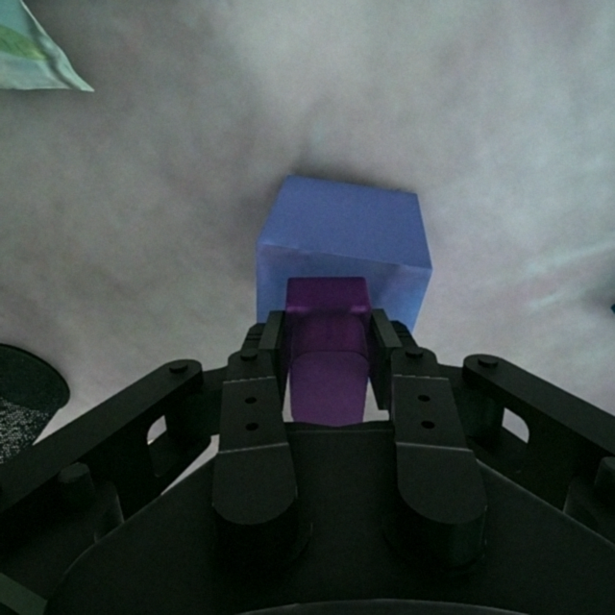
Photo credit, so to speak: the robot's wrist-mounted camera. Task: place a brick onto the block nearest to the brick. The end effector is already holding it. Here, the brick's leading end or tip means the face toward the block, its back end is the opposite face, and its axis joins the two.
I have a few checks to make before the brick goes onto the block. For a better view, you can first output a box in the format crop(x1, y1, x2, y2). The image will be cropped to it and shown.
crop(230, 190, 550, 510)
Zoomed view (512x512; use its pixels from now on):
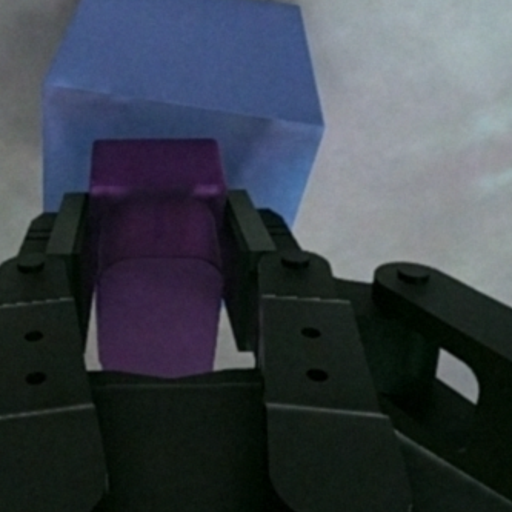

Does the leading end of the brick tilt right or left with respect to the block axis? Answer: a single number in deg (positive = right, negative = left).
-7

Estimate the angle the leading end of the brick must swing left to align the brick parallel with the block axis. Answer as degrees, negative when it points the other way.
-7

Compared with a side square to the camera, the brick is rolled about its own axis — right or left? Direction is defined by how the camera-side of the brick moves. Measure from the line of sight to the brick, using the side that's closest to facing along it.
Right

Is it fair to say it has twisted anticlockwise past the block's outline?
Yes

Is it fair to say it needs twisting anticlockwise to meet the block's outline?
No

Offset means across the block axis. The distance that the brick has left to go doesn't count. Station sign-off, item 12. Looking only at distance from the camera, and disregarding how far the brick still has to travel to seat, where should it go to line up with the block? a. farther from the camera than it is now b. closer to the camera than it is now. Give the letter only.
b

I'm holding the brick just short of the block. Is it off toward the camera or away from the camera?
It's off away from the camera.

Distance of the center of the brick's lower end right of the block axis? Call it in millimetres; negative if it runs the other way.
-2.6
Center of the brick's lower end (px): (152, 237)
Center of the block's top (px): (165, 213)
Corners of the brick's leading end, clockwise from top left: (91, 138), (219, 137), (201, 315), (100, 316)
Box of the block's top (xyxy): [39, 83, 329, 316]
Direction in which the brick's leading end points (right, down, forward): [0.00, -0.61, 0.79]
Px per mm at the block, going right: 3.7
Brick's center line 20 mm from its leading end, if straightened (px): (145, 293)
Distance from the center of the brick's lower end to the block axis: 4.8 mm
